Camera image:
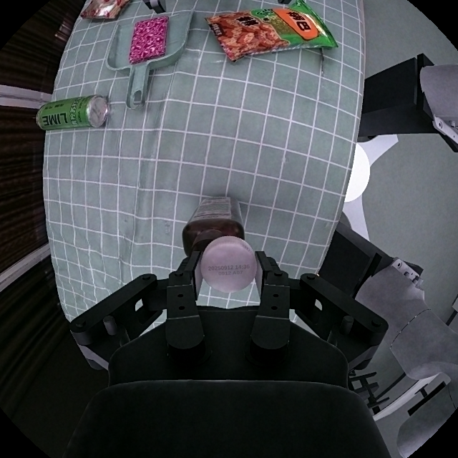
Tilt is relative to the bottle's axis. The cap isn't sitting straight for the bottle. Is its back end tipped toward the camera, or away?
Toward
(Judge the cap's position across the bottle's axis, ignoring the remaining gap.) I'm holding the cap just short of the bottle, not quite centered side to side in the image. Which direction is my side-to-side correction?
Leftward.
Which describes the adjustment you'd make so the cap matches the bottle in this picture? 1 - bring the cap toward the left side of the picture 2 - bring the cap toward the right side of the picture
1
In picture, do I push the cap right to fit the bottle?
No
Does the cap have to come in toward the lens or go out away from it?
out
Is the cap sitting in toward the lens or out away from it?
in
